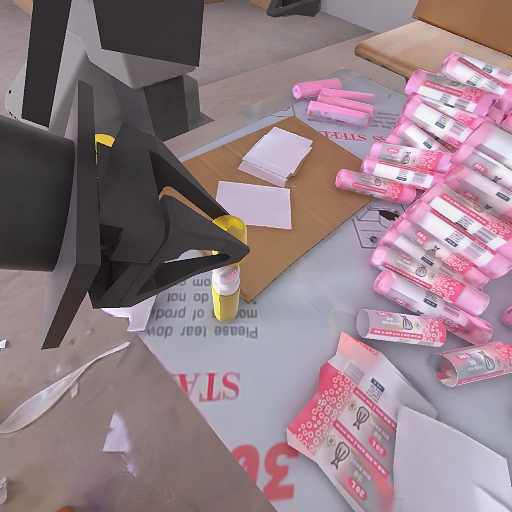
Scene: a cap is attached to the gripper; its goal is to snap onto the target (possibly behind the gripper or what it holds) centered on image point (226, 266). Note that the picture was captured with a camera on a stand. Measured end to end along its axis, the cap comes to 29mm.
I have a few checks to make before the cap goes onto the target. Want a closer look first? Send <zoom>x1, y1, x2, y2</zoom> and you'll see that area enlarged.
<zoom>170, 200, 270, 300</zoom>
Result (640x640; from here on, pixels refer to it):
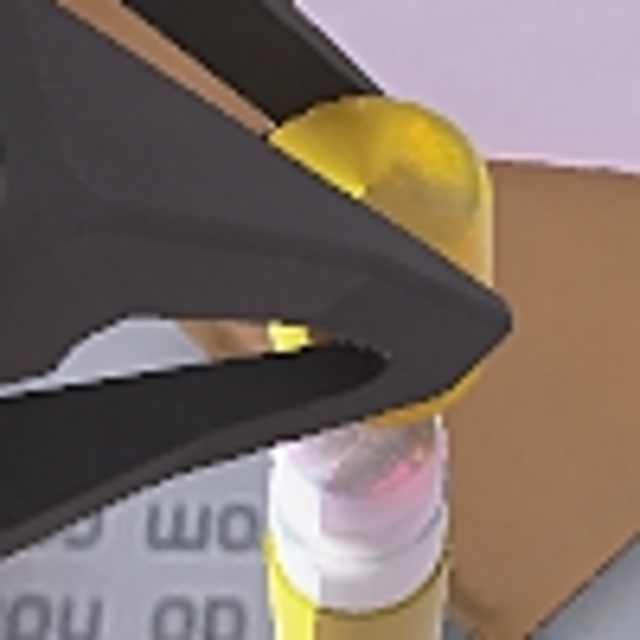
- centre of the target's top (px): (360, 424)
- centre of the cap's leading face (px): (382, 331)
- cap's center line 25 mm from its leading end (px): (368, 210)
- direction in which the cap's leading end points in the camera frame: [-0.03, 0.50, 0.87]
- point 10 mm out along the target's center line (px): (361, 380)
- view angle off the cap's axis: 31 deg
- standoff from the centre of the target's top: 4.0 mm
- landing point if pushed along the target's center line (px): (382, 349)

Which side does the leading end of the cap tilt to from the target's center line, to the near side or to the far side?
far side

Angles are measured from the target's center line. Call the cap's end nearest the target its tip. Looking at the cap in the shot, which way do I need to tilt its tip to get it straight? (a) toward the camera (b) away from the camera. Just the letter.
a

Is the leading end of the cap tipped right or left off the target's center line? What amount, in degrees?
right, 4 deg

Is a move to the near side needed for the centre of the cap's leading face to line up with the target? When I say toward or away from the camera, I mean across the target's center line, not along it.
yes

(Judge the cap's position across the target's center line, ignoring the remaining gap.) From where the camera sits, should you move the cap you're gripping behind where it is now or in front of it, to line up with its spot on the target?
In front
